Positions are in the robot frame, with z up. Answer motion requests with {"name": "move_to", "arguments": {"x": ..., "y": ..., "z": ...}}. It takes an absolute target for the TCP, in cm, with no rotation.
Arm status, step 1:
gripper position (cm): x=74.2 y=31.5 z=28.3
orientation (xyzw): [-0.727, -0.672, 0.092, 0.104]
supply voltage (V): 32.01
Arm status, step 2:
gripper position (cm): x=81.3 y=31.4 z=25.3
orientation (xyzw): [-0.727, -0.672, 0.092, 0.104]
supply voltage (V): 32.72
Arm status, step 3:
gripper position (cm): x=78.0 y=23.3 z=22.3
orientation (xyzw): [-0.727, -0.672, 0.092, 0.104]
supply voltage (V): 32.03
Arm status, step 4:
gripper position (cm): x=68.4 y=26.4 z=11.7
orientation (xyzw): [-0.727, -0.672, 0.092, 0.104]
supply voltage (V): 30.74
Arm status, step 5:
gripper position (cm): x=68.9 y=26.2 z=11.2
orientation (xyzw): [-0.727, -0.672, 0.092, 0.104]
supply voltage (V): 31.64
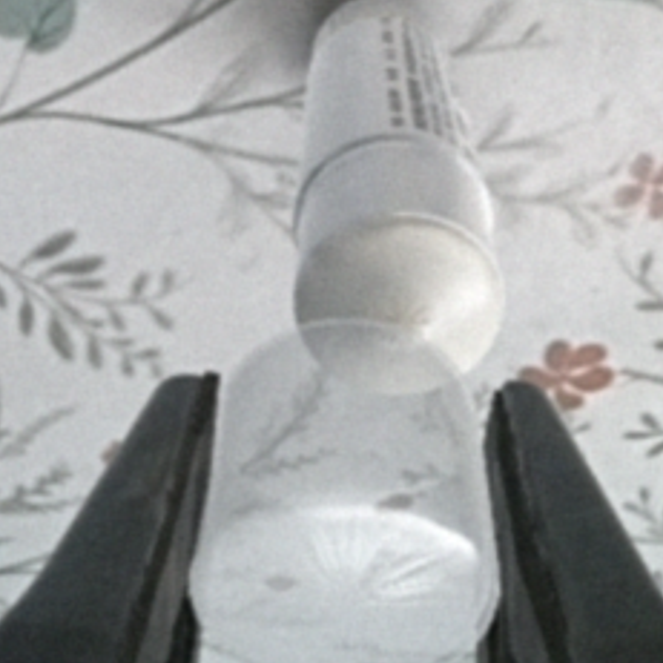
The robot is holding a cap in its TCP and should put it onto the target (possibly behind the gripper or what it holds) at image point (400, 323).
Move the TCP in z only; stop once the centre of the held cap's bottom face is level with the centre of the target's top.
{"name": "move_to", "arguments": {"x": 68.9, "y": 26.2, "z": 9.9}}
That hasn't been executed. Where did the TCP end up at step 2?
x=81.3 y=31.4 z=25.3
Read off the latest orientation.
[-0.727, -0.672, 0.092, 0.104]
